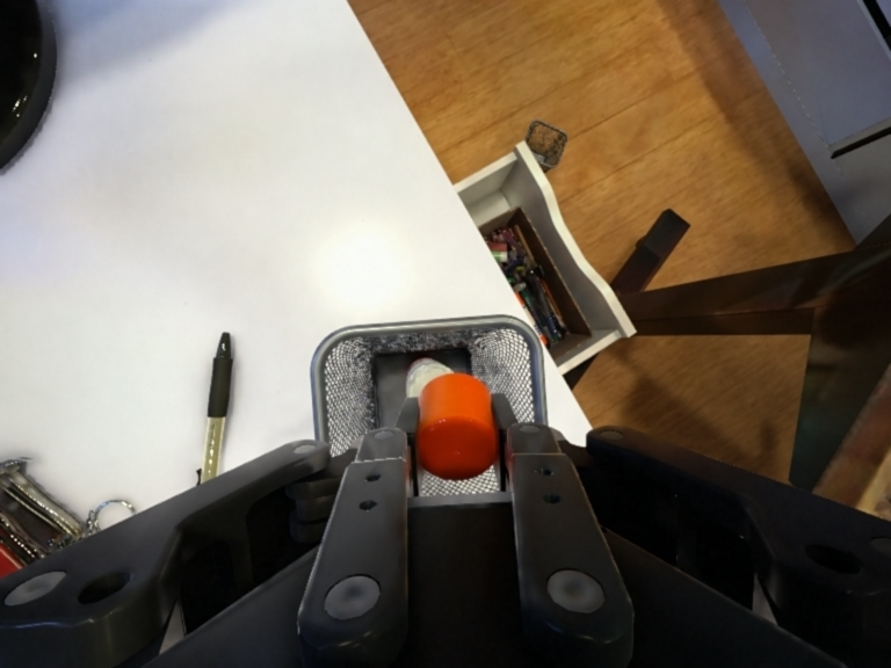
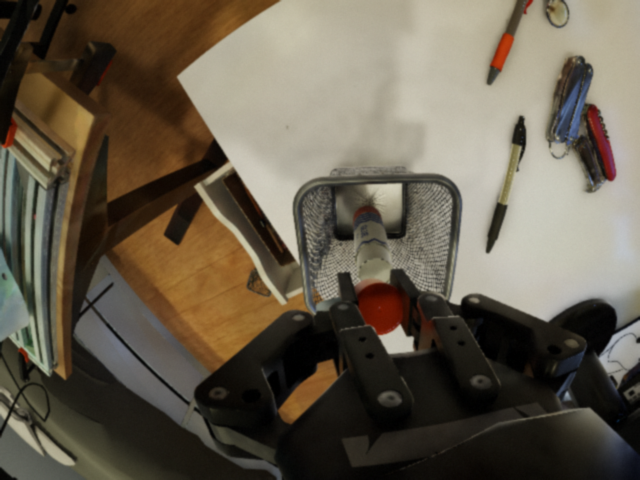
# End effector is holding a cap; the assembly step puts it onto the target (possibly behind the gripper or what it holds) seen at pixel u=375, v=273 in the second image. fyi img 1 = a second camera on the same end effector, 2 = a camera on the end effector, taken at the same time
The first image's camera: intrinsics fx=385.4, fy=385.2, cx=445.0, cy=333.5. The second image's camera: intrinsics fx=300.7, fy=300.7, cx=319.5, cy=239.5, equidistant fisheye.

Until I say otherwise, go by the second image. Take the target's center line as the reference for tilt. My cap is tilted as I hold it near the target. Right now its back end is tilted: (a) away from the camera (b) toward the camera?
b
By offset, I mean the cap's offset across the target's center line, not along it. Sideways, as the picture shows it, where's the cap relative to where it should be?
Too far left
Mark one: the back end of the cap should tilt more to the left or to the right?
left
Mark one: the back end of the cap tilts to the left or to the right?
right
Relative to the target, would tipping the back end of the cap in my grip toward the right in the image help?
No
